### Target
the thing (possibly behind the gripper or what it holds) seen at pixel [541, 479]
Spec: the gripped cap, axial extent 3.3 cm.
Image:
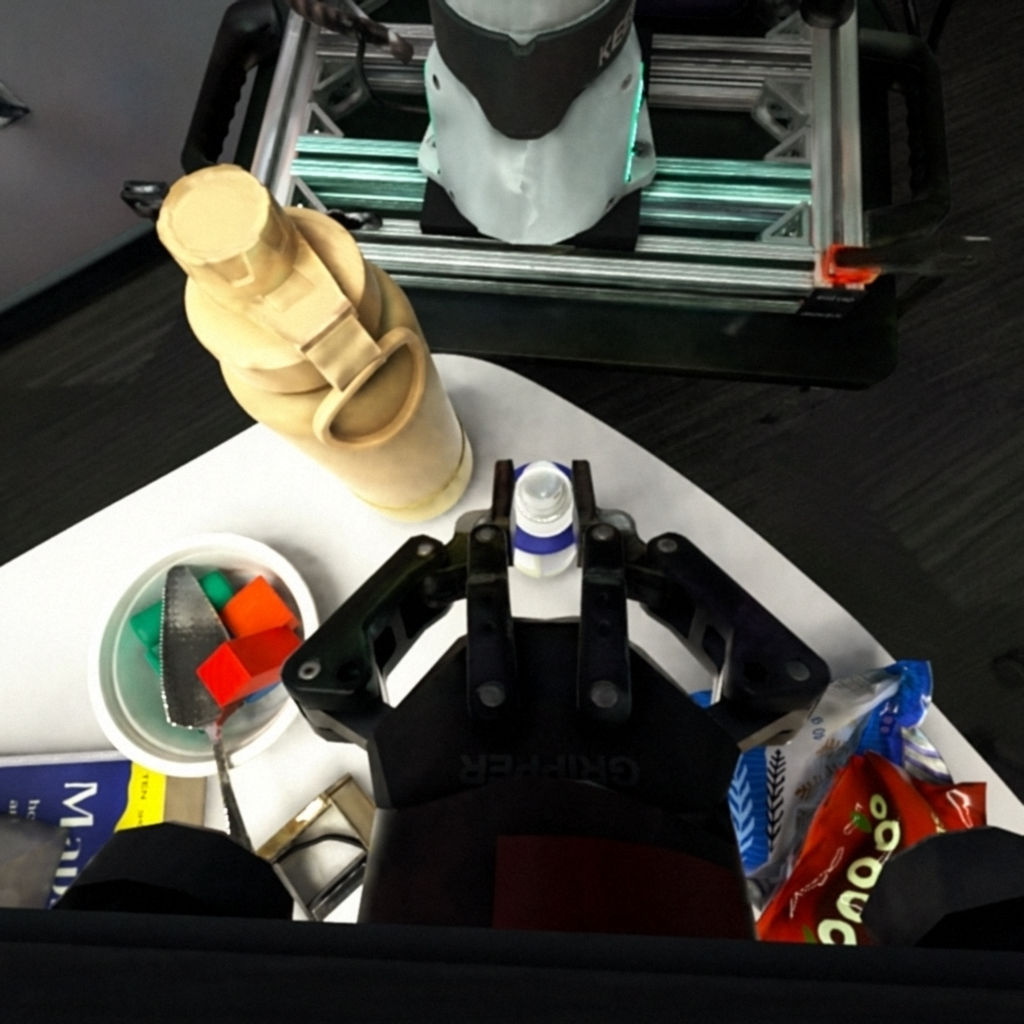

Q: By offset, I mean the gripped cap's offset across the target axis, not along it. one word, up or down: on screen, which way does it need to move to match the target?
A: up
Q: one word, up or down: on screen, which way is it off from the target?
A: down
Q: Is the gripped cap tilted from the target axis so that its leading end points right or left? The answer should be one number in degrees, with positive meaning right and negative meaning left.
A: +1
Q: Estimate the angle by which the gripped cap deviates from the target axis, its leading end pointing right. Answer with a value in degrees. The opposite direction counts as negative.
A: +1
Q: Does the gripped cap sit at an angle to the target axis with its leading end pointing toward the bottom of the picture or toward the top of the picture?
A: Up
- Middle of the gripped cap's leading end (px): [543, 503]
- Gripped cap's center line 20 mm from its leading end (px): [543, 498]
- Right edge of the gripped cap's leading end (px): [576, 503]
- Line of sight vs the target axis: 16°
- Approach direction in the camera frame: [0.05, 0.21, 0.98]
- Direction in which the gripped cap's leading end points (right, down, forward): [0.06, 0.09, 0.99]
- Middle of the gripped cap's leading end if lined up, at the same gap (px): [541, 476]
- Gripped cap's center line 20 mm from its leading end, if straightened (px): [543, 491]
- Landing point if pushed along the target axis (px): [543, 505]
